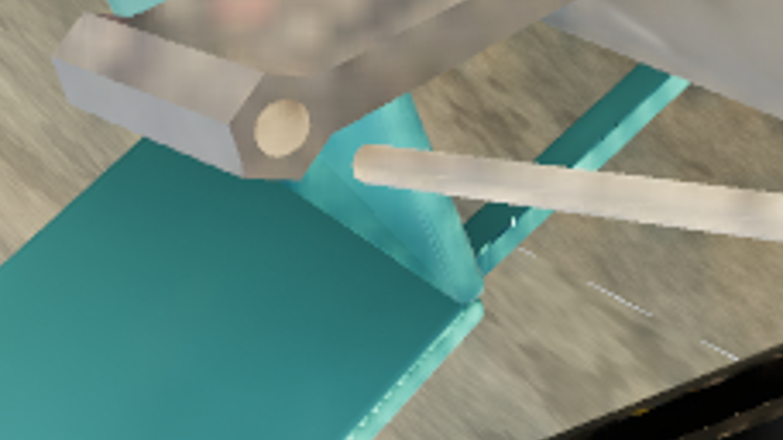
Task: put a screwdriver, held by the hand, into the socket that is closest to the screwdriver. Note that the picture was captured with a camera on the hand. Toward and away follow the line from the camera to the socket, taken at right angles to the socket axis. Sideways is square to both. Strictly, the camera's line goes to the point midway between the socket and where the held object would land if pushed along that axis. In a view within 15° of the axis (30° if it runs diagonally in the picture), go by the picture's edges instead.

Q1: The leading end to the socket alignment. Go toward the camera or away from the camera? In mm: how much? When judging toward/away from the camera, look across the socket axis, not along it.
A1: Toward, 10.0 mm
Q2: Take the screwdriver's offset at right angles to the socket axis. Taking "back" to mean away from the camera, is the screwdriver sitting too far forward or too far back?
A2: too far back
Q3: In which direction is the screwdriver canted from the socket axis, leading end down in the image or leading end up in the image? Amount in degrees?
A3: Down, 8 degrees
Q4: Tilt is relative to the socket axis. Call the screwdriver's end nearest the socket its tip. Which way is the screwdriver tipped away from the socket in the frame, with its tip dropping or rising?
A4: dropping
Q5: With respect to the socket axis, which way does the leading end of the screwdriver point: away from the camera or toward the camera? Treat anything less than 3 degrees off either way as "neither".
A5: Toward
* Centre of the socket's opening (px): (282, 127)
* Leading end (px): (365, 162)
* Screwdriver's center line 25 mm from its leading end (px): (529, 187)
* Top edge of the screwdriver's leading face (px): (371, 144)
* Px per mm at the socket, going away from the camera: 7.8
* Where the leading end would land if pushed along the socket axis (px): (352, 157)
